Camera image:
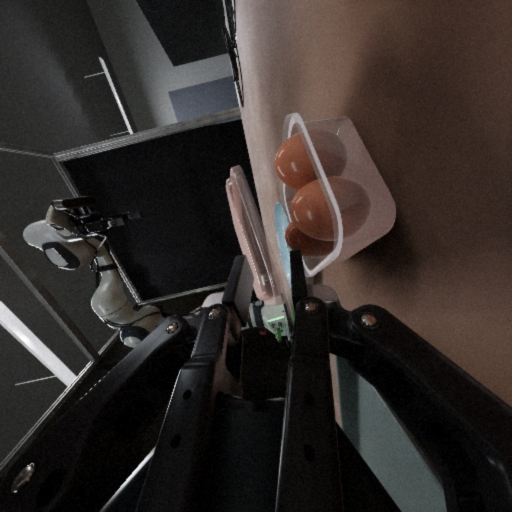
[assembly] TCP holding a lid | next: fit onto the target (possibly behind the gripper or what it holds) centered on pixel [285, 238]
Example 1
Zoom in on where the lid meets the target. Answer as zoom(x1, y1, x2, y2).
zoom(100, 130, 340, 370)
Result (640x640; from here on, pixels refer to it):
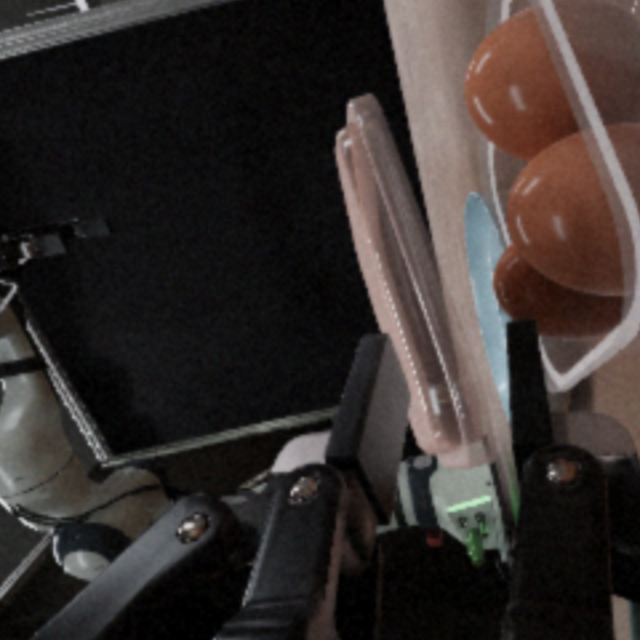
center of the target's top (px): (495, 289)
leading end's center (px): (418, 306)
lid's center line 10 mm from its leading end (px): (389, 315)
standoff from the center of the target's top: 26.1 mm
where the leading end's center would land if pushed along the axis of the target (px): (497, 289)
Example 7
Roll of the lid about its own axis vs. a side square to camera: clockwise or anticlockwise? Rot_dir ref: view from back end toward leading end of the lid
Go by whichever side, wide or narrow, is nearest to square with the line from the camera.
anticlockwise
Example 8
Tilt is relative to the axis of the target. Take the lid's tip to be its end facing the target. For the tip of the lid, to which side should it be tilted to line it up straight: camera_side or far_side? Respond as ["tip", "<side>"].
["tip", "camera_side"]
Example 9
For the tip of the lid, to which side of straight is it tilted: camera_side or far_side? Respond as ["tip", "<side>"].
["tip", "far_side"]
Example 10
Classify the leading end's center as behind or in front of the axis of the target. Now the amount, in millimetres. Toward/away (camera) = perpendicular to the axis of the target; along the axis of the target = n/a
Hard to tell from this view: somewhere between 21.0 mm in front and 1.0 mm behind. I'd look again from closer, or from another side.
